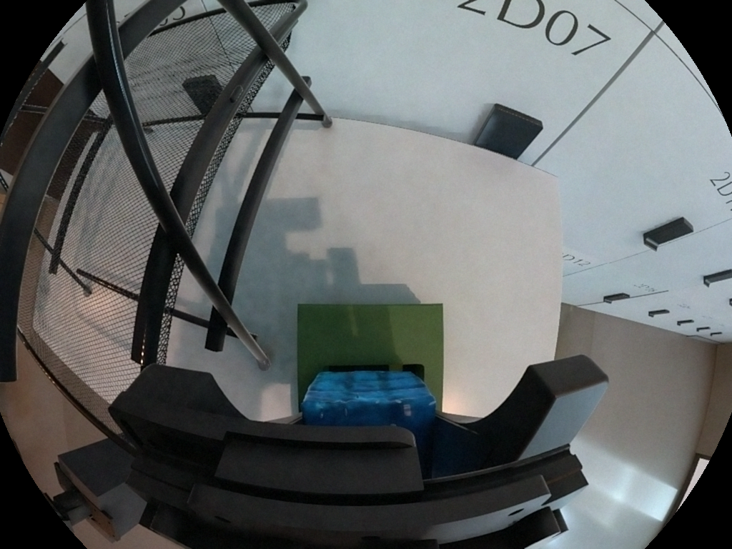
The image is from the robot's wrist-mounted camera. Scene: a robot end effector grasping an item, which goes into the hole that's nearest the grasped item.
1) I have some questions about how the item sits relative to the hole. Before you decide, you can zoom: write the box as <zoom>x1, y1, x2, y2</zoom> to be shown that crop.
<zoom>230, 260, 470, 500</zoom>
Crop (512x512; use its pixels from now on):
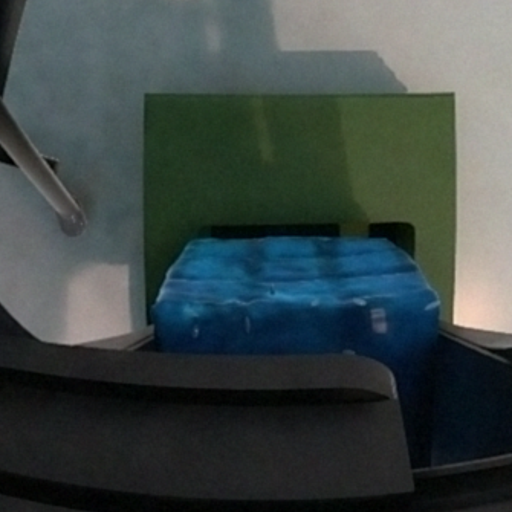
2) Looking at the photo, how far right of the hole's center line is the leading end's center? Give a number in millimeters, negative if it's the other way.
-5.1
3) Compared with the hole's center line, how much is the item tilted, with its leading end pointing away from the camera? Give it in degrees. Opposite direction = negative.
-1.6
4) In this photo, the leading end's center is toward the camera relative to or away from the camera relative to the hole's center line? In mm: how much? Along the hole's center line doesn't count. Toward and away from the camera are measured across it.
away, 0.1 mm
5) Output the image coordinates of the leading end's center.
x=291, y=326
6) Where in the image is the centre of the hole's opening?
x=307, y=321
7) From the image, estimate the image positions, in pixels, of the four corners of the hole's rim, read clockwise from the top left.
x=198, y=222, x=415, y=220, x=409, y=404, x=203, y=407
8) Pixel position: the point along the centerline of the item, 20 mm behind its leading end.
x=292, y=351
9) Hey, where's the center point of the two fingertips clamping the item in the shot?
x=289, y=328
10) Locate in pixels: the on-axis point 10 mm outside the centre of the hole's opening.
x=308, y=332
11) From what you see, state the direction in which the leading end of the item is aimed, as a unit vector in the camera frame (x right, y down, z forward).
[-0.02, 0.15, 0.99]
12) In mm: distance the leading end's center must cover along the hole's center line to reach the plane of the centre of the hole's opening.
3.4 mm
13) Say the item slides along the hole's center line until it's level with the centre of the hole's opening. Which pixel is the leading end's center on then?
x=290, y=323
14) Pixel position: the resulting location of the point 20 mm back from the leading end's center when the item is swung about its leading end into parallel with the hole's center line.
x=291, y=349
